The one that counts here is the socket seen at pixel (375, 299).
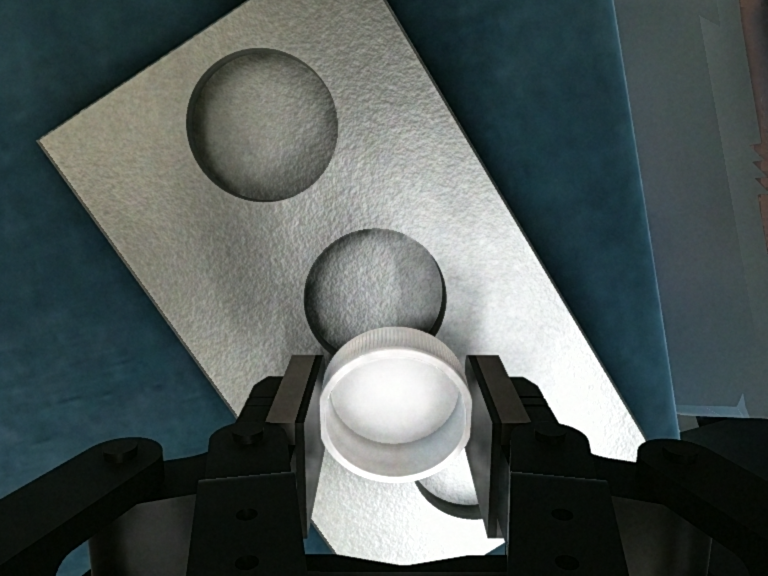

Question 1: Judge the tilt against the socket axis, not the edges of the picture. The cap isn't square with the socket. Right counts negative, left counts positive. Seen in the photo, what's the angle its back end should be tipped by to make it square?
-3°
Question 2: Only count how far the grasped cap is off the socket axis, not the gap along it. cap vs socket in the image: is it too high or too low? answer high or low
low
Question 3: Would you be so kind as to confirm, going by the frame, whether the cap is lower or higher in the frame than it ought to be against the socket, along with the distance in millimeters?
Lower, 17.7 mm
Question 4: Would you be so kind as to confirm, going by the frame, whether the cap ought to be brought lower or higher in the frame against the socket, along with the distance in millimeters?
Higher, 17.7 mm
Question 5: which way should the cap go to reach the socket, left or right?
left
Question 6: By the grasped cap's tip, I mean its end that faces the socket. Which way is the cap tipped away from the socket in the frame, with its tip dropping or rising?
rising
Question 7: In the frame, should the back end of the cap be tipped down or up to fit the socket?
up
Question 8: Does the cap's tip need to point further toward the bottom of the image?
Yes
